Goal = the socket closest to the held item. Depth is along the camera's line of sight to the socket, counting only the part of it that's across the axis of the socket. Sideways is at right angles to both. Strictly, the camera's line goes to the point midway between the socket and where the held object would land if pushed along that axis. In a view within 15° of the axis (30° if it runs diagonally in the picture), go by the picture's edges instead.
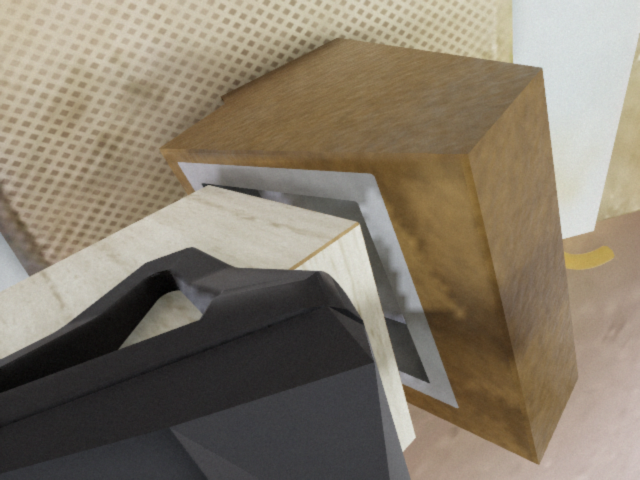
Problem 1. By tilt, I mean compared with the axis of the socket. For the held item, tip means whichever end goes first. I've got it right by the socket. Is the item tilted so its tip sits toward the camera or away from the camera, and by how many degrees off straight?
Tip away from the camera, 2°

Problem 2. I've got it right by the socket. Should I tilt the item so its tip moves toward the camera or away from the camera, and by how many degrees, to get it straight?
Tip toward the camera, 2°

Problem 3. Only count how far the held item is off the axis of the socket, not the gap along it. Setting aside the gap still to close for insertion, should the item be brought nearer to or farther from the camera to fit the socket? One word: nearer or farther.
farther

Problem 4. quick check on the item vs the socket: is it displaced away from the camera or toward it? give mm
toward the camera, 11 mm

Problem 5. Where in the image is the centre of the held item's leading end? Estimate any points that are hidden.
(305, 301)

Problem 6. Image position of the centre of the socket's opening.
(310, 279)

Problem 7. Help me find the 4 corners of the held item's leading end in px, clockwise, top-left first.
(209, 184), (360, 221), (417, 437), (276, 344)

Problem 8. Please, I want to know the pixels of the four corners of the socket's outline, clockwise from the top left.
(200, 182), (357, 201), (430, 384), (285, 322)

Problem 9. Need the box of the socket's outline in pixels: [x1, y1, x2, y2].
[200, 182, 430, 384]

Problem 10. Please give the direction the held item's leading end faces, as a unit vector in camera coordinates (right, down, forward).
[0.72, -0.49, 0.48]

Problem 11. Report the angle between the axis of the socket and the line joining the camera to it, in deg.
66°

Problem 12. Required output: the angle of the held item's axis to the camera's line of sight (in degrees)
67°

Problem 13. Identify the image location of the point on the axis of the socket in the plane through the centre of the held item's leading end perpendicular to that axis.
(289, 301)

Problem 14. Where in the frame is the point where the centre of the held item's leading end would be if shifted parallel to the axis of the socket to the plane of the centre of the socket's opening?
(327, 277)

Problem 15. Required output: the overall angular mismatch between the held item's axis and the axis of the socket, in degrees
10°
